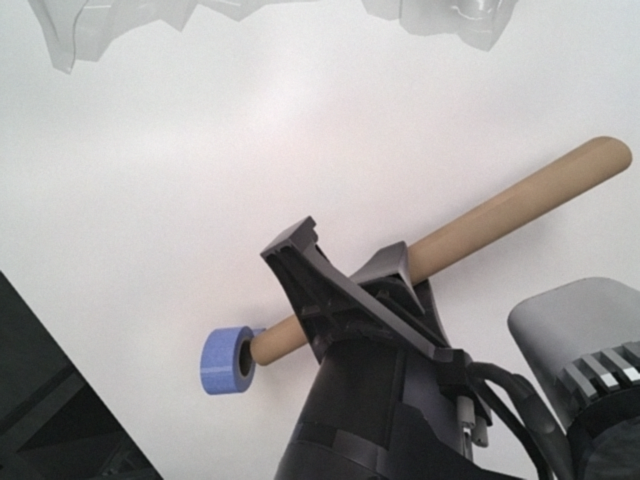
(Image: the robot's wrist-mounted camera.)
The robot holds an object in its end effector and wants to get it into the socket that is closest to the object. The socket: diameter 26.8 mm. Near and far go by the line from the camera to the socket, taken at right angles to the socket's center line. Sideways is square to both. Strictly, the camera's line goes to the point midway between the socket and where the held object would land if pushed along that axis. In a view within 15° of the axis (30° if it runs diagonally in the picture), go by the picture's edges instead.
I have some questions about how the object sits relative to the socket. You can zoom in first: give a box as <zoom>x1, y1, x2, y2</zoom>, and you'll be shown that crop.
<zoom>210, 300, 310, 400</zoom>
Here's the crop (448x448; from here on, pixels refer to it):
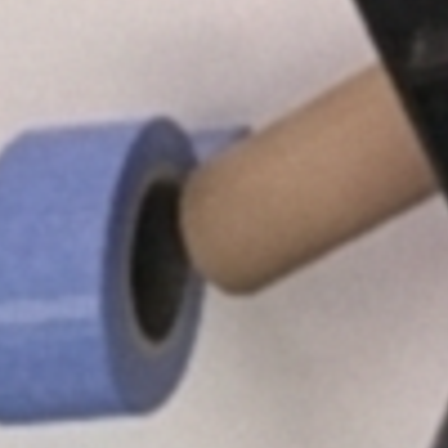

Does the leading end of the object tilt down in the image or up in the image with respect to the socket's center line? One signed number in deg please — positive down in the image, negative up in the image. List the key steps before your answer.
Leading end at [221, 232]
30 mm back along its center line: [343, 162]
If it were straight, that would be at [374, 218]
The difference has a component of 56.8 px up in the image
At about 5.75 px/mm, that's 56.8 / 5.75 = 9.9 mm
Its back end leans asin(9.9 / 30) = 19° that way, so its leading end points down in the image
So: 19

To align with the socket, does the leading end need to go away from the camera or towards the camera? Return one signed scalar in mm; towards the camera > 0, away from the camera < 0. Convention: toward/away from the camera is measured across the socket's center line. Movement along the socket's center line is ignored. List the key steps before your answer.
Leading end at [221, 232], socket at [161, 256]
Gap along the axis ≈ 5.3 mm
Pushed straight in, it lands at [194, 234]
Its miss has a component of 31.8 px away from the camera
Scale that way ≈ 2.02 px/mm
Offset = 31.8 / 2.02 = 15.7 mm
So: 15.7

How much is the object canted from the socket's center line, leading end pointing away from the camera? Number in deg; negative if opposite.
20

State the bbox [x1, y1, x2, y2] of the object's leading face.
[174, 167, 264, 300]

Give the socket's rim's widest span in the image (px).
168 px

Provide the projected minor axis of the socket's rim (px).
58 px

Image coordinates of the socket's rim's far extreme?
[189, 253]

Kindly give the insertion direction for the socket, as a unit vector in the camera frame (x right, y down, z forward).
[-0.99, 0.12, 0.07]

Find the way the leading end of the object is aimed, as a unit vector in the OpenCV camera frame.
[-0.82, 0.53, 0.22]

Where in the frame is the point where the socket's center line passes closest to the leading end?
[190, 254]
